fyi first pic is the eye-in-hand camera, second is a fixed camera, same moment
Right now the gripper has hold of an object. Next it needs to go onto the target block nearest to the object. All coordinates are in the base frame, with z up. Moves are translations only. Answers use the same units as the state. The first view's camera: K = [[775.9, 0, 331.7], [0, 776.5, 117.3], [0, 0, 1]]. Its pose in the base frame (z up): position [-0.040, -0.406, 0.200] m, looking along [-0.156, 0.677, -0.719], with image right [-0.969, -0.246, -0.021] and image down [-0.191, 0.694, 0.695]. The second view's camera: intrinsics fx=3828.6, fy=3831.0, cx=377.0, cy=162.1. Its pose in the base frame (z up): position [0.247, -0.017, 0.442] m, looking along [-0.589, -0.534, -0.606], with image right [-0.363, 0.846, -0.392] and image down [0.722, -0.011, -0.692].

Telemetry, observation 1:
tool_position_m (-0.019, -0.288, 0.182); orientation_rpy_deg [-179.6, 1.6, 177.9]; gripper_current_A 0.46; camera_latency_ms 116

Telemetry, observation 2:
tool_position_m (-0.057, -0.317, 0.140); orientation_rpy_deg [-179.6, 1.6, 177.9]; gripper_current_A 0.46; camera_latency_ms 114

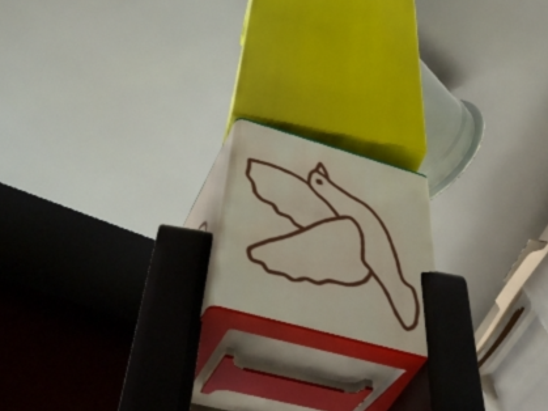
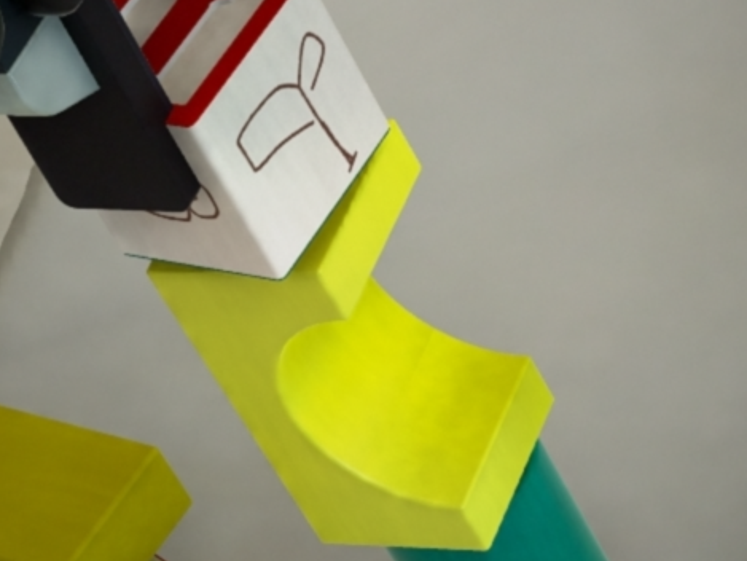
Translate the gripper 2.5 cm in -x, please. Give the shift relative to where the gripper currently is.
(-0.025, 0.000, 0.000)

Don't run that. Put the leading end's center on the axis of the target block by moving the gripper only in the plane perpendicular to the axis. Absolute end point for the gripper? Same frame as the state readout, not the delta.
(-0.059, -0.317, 0.140)
